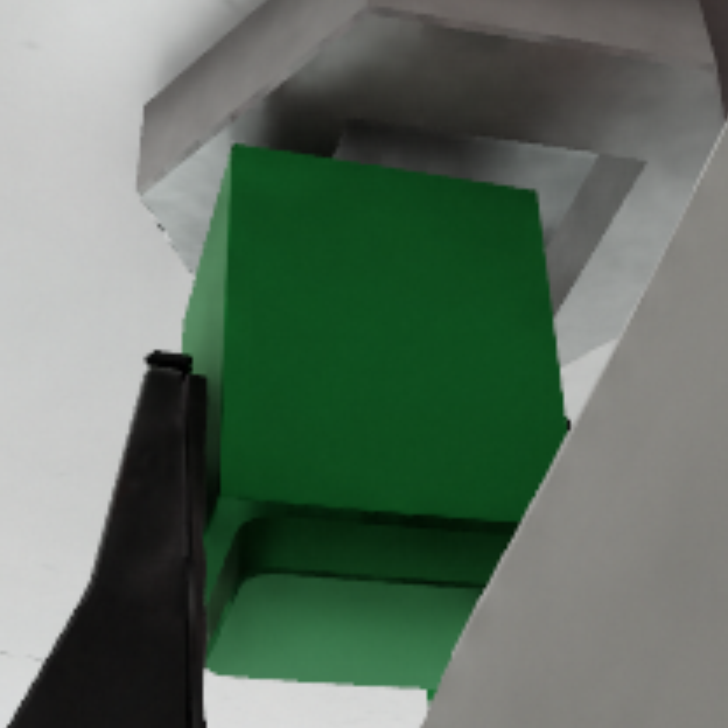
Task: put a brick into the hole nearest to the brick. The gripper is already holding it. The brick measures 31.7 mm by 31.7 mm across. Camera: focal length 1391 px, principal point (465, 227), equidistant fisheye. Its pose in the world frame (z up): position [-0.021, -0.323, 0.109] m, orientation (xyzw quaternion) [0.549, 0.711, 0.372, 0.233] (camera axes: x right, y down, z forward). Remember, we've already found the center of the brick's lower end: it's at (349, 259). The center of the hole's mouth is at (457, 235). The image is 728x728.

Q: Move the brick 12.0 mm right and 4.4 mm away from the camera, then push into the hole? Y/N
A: Yes. It's already straight, so go ahead.
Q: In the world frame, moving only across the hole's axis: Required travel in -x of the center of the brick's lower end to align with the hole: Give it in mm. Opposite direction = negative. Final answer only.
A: -0.7
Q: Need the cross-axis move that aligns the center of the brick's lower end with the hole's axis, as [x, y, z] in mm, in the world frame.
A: [0.7, 12.8, 0.0]
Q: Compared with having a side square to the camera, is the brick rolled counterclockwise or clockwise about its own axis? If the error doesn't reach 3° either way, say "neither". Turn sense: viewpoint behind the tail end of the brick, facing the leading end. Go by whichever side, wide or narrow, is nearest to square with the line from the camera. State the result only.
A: clockwise
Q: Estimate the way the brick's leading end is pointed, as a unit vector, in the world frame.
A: [0.00, 0.01, -1.00]
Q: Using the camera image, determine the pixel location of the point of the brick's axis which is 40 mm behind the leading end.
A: (360, 605)
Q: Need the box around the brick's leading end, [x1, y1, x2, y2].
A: [182, 142, 538, 354]
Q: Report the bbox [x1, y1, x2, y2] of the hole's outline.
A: [285, 117, 647, 330]
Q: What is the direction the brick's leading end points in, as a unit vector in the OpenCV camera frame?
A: [-0.07, -0.79, 0.61]
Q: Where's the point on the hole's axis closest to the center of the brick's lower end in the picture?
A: (461, 276)
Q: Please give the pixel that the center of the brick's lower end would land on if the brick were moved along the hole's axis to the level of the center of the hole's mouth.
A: (348, 218)
